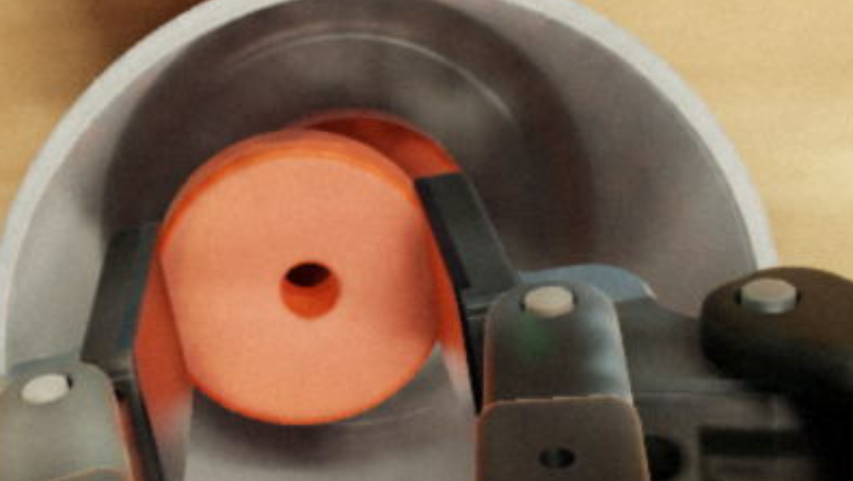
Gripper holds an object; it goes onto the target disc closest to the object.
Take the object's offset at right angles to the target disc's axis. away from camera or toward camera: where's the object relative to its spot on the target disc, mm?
toward camera, 3.6 mm
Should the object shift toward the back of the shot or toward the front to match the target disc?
Toward the back
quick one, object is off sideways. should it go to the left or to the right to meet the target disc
to the right
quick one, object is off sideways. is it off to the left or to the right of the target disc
to the left
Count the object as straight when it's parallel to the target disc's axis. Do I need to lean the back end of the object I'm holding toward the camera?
Yes.
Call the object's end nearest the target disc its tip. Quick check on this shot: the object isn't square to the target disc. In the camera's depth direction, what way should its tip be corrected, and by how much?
Away from the camera, 3°
